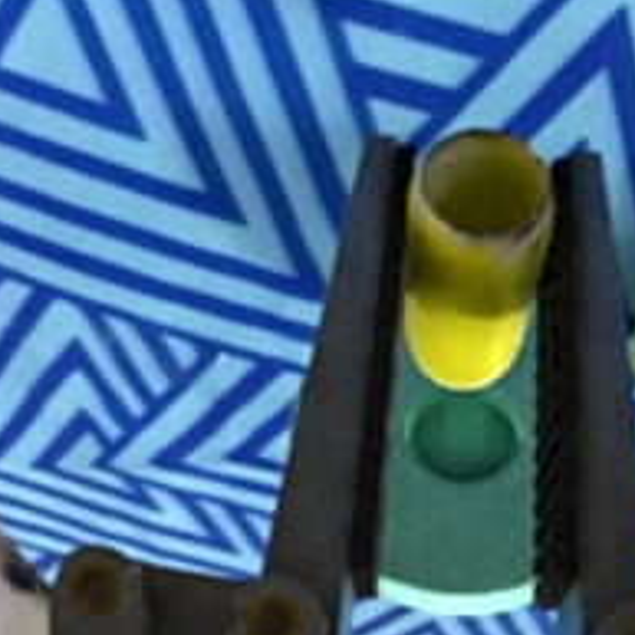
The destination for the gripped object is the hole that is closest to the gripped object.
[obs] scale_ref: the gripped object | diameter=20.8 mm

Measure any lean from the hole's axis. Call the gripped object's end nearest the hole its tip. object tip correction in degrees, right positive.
3
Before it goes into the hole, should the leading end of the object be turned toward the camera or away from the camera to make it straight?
toward
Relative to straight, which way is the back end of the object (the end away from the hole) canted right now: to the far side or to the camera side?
Camera side
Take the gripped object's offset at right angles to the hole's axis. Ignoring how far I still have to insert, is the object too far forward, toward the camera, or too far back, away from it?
It's too far back.
